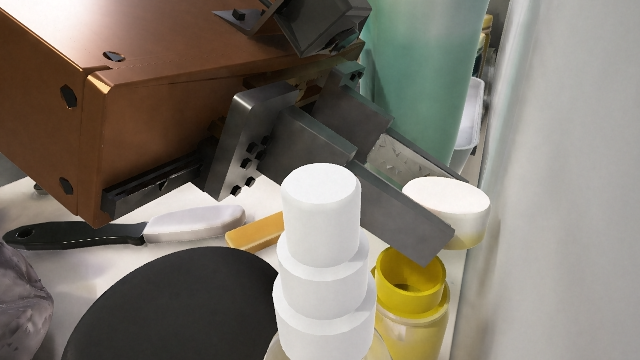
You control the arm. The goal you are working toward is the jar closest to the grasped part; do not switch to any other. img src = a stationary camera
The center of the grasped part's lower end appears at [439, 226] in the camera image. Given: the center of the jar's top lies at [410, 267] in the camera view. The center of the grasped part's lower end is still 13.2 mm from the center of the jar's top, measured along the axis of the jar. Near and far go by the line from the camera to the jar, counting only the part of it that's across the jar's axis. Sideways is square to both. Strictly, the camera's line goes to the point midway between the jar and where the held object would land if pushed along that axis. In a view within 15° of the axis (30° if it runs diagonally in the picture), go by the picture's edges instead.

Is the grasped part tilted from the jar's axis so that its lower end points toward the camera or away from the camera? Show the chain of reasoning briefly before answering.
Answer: Lower end at [439, 226]
10 mm back along its center line: [444, 203]
If it were straight, that would be at [443, 205]
The difference has a component of 2.8 px away from the camera
At about 1.64 px/mm, that's 2.8 / 1.64 = 1.7 mm
Its top leans asin(1.7 / 10) = 10° that way, so its lower end points toward the camera
=> toward
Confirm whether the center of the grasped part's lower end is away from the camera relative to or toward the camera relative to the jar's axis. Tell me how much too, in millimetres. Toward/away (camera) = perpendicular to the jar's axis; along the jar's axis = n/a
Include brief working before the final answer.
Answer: Lower end at [439, 226], jar at [410, 267]
Gap along the axis ≈ 13.2 mm
Pushed straight on, it lands at [434, 251]
Its miss has a component of 20.7 px away from the camera
Scale that way ≈ 1.85 px/mm
Offset = 20.7 / 1.85 = 11.2 mm
=> away, 11.2 mm
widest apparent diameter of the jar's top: 71 px
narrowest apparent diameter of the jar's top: 50 px
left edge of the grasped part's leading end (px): [397, 217]
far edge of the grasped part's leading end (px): [441, 207]
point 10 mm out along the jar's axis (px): [413, 248]
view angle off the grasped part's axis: 60°
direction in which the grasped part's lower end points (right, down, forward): [-0.04, 0.91, 0.42]
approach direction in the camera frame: [0.03, 0.83, 0.56]
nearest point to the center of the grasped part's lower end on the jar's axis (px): [414, 241]
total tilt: 10°
